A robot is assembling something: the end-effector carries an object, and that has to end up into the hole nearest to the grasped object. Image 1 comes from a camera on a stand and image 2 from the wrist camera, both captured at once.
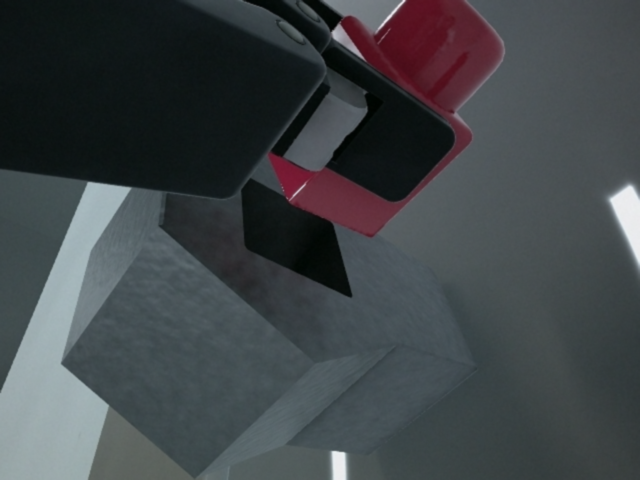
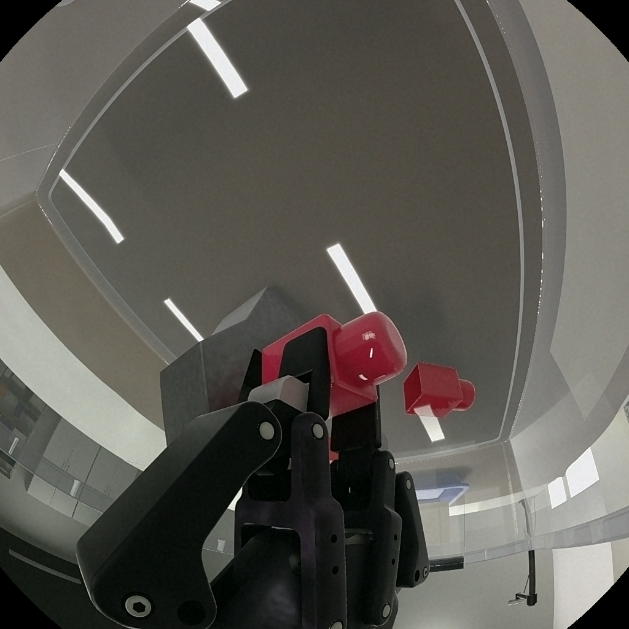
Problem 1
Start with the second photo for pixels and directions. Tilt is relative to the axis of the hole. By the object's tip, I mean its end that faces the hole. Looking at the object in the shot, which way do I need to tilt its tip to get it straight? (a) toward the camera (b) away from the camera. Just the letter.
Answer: b

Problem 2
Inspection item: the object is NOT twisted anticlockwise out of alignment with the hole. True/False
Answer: False

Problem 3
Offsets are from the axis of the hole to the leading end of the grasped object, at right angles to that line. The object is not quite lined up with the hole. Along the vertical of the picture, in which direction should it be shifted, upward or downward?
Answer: Upward

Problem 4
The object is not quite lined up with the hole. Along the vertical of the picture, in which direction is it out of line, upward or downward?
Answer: Downward

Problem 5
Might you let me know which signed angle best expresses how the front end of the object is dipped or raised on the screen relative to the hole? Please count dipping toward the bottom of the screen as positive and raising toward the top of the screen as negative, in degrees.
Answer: +2°

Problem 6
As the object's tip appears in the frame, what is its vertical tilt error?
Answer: Tip tilted down

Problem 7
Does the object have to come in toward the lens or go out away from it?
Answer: out

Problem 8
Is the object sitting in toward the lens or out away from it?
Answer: in

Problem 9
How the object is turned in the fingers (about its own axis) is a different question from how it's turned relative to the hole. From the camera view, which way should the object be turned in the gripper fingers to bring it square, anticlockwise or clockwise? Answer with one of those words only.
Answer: clockwise

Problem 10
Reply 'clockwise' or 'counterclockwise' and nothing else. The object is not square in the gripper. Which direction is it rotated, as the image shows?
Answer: counterclockwise

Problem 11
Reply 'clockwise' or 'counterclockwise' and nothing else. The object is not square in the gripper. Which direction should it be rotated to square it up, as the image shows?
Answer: clockwise
